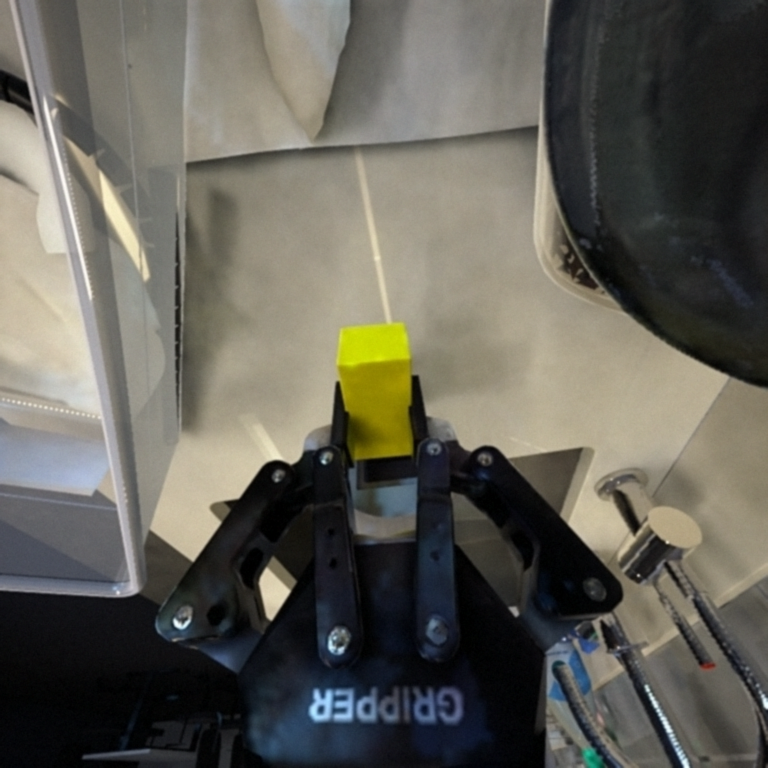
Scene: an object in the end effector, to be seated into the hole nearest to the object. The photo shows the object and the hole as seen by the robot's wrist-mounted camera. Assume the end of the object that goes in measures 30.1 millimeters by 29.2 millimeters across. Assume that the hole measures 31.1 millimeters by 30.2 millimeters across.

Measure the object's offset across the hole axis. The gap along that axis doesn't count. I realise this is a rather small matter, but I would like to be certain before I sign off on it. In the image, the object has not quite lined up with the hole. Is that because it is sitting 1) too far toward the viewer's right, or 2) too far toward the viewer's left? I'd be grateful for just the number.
2
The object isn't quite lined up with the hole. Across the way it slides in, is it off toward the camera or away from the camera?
away
